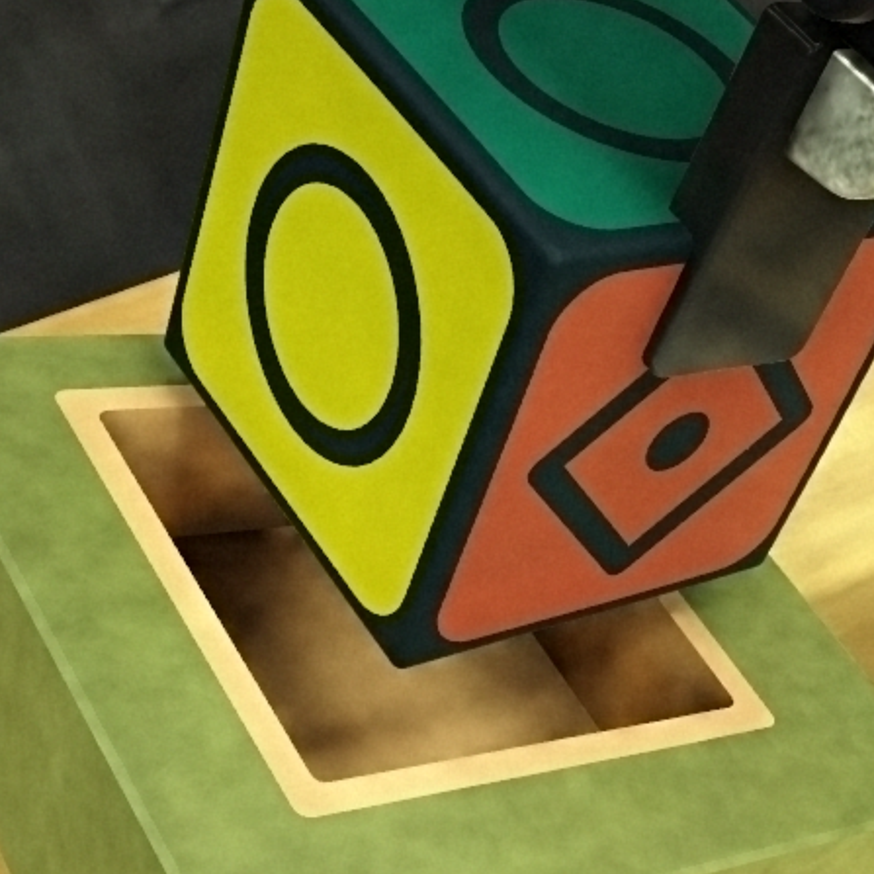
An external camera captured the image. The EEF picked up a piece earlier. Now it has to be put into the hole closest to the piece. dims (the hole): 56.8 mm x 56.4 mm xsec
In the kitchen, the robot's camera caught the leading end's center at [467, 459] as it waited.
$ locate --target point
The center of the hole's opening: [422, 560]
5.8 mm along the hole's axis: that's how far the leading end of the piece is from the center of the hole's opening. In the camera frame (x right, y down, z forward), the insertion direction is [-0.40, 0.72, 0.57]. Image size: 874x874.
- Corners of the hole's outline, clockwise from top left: [94, 409], [501, 391], [739, 705], [317, 785]
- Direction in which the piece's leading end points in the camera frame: [-0.33, 0.69, 0.64]
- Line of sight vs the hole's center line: 52.8 deg
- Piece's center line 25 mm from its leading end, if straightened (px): [545, 288]
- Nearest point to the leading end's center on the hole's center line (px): [439, 522]
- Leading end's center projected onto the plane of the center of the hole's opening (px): [450, 496]

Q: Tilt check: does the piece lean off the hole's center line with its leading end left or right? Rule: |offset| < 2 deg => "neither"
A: Right

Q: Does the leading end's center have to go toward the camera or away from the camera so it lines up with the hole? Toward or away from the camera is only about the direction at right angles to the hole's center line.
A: Toward

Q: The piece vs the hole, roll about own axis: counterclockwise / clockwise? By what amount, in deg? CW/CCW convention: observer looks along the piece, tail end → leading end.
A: Counterclockwise, 3.9 deg

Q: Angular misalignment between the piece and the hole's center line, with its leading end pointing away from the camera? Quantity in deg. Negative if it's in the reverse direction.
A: 4.8

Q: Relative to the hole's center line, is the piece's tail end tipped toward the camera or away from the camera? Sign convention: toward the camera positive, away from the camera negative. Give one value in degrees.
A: 4.8
